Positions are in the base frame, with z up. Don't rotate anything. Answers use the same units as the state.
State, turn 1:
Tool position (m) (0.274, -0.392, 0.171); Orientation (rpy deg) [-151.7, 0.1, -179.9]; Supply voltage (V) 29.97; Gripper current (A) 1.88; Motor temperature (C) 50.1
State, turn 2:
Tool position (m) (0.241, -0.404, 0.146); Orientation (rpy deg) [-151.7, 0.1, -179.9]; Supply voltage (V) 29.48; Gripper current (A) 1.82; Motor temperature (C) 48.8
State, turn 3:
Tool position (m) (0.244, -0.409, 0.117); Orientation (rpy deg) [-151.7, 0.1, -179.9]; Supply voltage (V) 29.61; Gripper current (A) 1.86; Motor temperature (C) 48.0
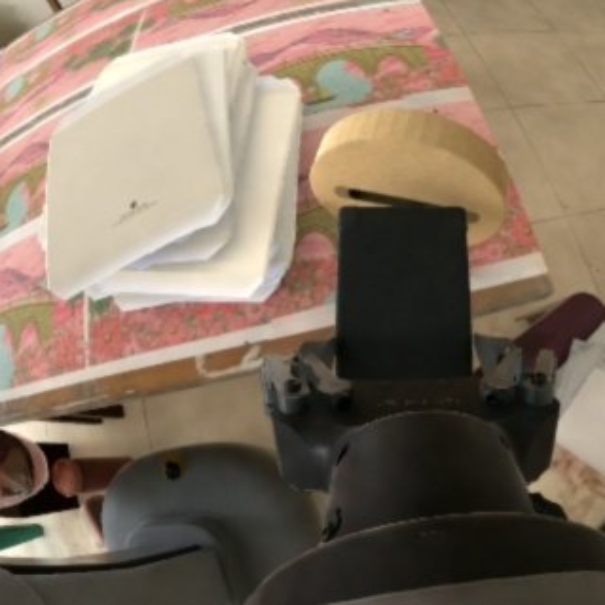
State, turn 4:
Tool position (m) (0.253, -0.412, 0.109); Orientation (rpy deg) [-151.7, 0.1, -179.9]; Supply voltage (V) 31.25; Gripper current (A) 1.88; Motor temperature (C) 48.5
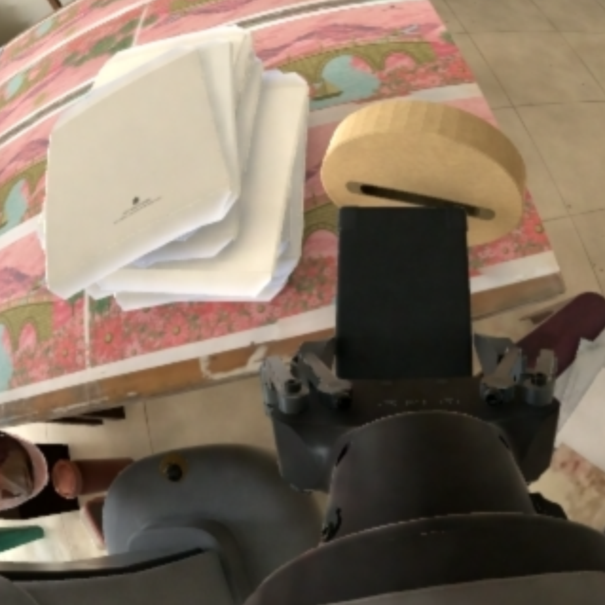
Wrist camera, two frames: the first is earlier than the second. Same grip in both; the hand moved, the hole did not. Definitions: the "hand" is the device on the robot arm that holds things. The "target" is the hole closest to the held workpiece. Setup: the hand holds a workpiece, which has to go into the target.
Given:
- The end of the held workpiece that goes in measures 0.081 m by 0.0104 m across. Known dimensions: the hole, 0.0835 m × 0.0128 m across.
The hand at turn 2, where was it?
(0.241, -0.404, 0.146)
